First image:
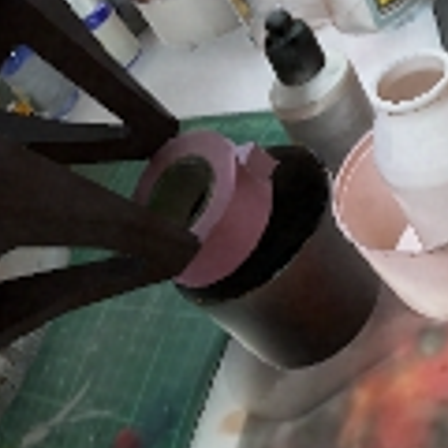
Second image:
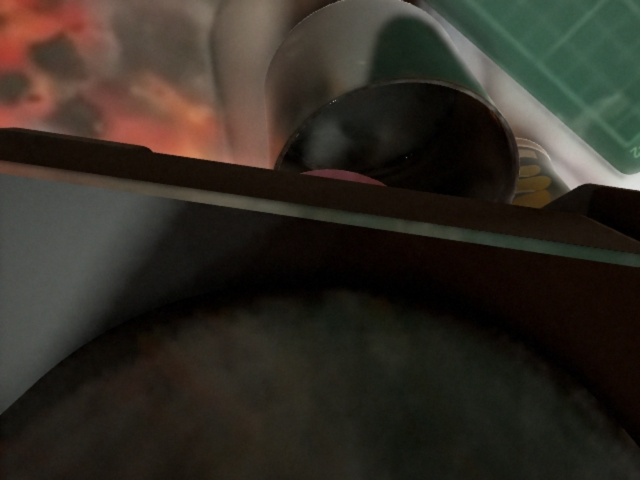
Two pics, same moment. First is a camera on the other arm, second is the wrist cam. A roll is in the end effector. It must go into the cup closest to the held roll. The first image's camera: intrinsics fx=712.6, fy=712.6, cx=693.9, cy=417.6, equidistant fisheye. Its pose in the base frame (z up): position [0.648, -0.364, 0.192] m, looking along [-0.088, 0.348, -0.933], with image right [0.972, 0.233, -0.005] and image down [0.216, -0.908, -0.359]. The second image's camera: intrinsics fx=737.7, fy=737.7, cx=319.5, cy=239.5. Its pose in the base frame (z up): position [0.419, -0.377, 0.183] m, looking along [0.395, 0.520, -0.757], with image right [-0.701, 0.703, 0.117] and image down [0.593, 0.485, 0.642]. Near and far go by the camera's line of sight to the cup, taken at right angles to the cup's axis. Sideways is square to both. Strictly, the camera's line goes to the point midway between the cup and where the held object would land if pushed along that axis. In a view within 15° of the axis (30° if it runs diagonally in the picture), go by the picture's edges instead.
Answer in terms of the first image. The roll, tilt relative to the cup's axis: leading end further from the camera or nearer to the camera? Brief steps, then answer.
Leading end at (214, 218)
10 mm back along its center line: (195, 205)
If it were straight, that would be at (197, 198)
The difference has a component of 3.0 px nearer to the camera
At about 1.9 px/mm, that's 3.0 / 1.9 = 1.6 mm
Its tail end leans asin(1.6 / 10) = 9° that way, so its leading end points further from the camera
Answer: further
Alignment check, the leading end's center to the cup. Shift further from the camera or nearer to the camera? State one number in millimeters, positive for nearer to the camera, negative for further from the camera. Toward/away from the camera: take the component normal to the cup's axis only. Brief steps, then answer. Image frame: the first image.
The first image: leading end at (214, 218), cup at (244, 218)
The second image: leading end at (337, 248), cup at (395, 192)
Let g be the gap along the axis, d the offset away from the first image's camera, and s the offset downward in the first image
s ≈ 7.1 mm
In the first image it looks 6.4 mm out along the axis: 0.78 g + 0.62 d - 0.01 s = 6.4
In the second image it looks -16.8 mm across the axis (right is positive): 1.0 d = -16.8
Solving: g = 21.6 mm, d = -16.8 mm
Answer: -16.8
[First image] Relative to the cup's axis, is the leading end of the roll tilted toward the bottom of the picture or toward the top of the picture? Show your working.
Leading end at (214, 218)
10 mm back along its center line: (195, 205)
If it were straight, that would be at (197, 198)
The difference has a component of 6.2 px toward the bottom of the picture
At about 3.52 px/mm, that's 6.2 / 3.52 = 1.8 mm
Its tail end leans asin(1.8 / 10) = 10° that way, so its leading end points toward the top of the picture
Answer: up
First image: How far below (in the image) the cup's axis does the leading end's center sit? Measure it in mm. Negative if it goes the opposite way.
7.1
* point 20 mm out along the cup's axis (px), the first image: (214, 182)
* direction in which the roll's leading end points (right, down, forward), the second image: [0.09, -0.55, 0.83]
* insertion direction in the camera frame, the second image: [-0.12, -0.64, 0.76]
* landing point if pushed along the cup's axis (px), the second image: (325, 193)
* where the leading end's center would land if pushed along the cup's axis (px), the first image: (249, 257)
